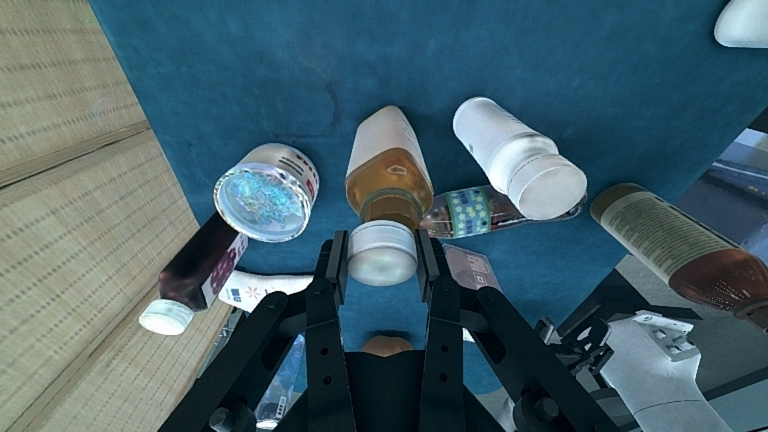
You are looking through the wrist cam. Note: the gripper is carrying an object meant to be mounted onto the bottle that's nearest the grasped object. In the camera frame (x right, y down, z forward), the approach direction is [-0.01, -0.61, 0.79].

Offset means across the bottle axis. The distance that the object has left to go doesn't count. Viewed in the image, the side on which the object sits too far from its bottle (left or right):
Left
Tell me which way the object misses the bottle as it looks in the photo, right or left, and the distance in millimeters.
Left, 6.6 millimeters
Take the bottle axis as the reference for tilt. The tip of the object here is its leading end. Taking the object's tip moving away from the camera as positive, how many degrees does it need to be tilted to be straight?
7°
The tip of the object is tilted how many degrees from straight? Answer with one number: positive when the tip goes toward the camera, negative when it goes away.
+7°
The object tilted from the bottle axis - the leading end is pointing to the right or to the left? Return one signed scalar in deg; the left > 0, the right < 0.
0
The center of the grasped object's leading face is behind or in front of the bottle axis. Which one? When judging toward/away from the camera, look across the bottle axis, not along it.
behind
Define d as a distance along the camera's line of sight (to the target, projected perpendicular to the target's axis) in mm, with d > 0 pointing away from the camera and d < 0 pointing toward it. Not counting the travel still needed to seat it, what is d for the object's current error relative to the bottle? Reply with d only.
3.7
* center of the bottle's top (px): (392, 233)
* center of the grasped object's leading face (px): (381, 242)
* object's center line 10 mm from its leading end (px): (382, 256)
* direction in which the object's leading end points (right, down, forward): [-0.02, -0.71, 0.71]
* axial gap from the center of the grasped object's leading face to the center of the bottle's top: 4.6 mm
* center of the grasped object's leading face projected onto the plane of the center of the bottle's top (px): (381, 237)
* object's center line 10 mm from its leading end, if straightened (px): (381, 254)
